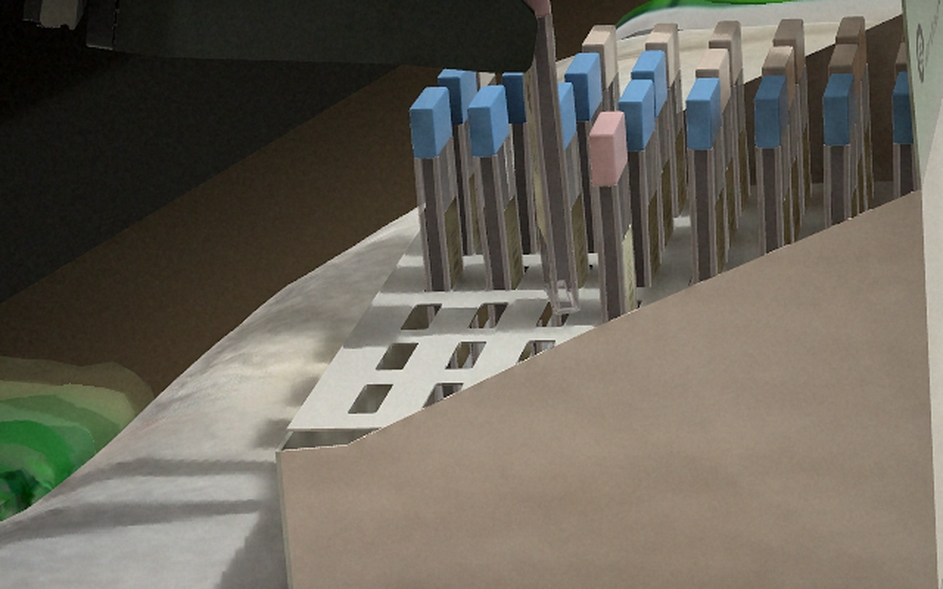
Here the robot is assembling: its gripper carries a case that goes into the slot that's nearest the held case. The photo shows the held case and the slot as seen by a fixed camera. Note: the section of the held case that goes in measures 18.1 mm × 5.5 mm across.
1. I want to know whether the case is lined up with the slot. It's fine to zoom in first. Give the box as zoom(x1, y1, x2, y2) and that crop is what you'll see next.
zoom(340, 0, 780, 440)
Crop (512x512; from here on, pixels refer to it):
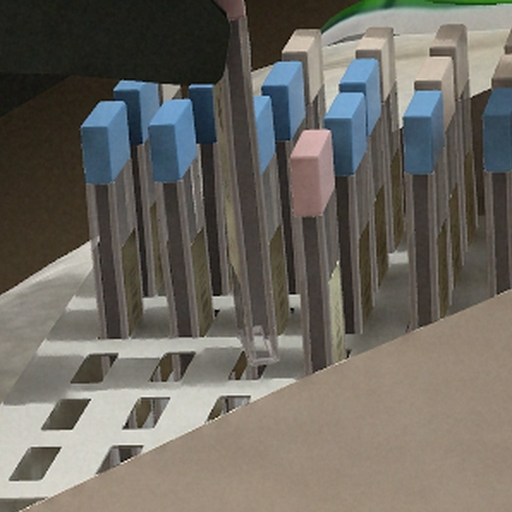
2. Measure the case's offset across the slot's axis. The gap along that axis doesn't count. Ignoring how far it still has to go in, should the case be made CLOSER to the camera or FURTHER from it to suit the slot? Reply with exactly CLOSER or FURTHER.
FURTHER
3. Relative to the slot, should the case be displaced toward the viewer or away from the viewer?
Away from the viewer
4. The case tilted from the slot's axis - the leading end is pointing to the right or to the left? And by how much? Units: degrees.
1° right
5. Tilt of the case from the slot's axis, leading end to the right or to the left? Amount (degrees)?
1° right
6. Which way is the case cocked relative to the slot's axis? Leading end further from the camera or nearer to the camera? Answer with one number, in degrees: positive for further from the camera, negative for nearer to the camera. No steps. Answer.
+3
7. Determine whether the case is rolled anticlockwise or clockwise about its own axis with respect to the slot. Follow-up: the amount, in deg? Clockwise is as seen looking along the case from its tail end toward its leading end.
16° anticlockwise
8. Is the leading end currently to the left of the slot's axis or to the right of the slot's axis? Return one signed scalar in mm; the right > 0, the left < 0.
+1.6
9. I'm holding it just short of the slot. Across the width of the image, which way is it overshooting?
To the right.
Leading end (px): (258, 348)
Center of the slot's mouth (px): (250, 365)
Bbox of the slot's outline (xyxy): [228, 350, 273, 380]
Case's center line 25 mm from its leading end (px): (245, 214)
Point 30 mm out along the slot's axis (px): (238, 201)
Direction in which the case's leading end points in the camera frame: [0.10, 0.94, 0.34]
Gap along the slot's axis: 3.6 mm
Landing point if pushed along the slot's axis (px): (259, 367)
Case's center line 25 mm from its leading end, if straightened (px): (248, 211)
